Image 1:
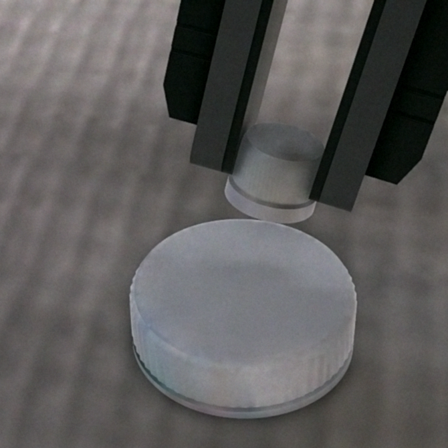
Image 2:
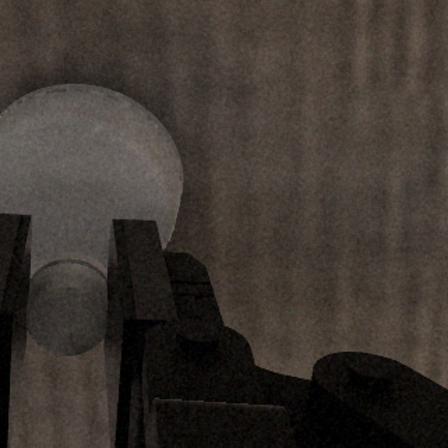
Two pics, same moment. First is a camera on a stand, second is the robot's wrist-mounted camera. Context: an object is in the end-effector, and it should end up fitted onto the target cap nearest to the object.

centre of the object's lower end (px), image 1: (269, 199)
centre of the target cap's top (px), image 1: (241, 285)
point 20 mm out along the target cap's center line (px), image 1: (244, 192)
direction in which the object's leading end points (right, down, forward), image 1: [-0.12, 0.81, 0.57]
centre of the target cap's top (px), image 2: (68, 208)
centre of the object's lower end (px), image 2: (69, 290)
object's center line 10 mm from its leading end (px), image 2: (67, 321)
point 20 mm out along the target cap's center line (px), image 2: (44, 274)
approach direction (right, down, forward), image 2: [0.18, -0.45, 0.87]
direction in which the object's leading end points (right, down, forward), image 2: [0.01, -0.30, 0.95]
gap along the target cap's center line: 21.0 mm
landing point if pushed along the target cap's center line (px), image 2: (92, 220)
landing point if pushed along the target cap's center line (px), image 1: (264, 296)

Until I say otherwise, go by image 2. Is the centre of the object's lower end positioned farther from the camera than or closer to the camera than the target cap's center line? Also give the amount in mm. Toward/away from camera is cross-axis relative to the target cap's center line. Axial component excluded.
farther, 0.7 mm

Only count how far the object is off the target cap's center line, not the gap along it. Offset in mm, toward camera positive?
-0.7 mm

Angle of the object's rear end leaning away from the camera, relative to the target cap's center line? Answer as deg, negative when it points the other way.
-12

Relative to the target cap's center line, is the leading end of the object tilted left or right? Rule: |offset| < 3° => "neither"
left

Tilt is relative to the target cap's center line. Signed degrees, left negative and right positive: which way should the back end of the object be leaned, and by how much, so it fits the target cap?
-6°
